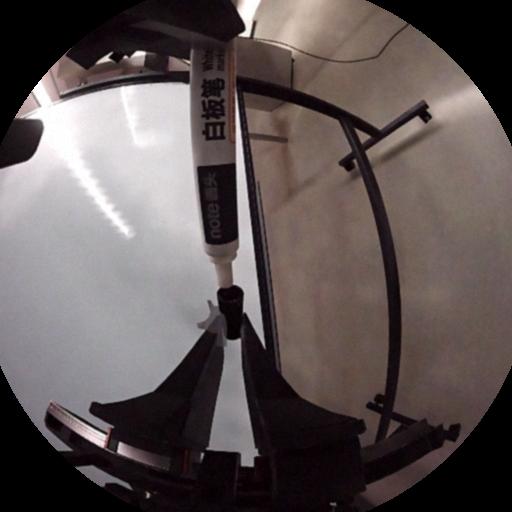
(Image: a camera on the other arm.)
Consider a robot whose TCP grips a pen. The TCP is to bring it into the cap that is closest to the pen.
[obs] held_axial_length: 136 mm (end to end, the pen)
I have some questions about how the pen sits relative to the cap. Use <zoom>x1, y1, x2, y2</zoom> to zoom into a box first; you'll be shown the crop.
<zoom>170, 230, 270, 330</zoom>
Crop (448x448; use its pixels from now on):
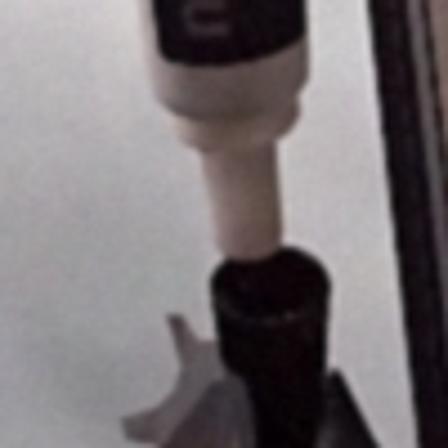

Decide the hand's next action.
Tilt the pen's rear end 3° right, pivoting on its leading end. Move the pen 1.6 mm right and 5.0 mm away from the camera. Then slide it straight in.
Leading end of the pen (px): (256, 291)
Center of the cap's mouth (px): (269, 282)
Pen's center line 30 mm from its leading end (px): (227, 45)

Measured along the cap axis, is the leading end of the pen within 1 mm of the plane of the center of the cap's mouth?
No
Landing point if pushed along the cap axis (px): (257, 312)
